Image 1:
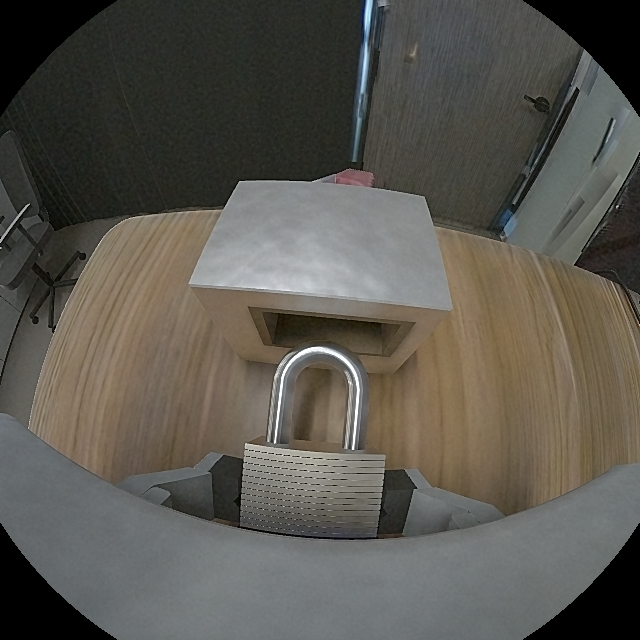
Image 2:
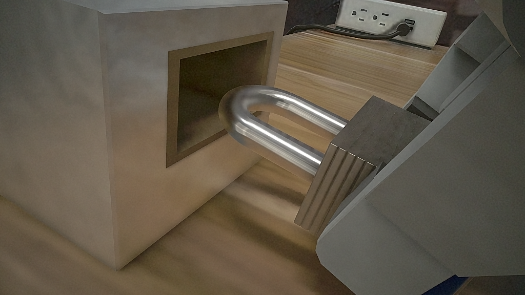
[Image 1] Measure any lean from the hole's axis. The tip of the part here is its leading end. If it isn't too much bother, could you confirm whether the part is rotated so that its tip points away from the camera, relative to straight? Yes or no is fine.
No
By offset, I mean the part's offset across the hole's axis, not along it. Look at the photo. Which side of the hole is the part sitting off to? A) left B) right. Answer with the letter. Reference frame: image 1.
A
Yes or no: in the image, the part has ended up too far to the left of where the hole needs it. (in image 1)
Yes
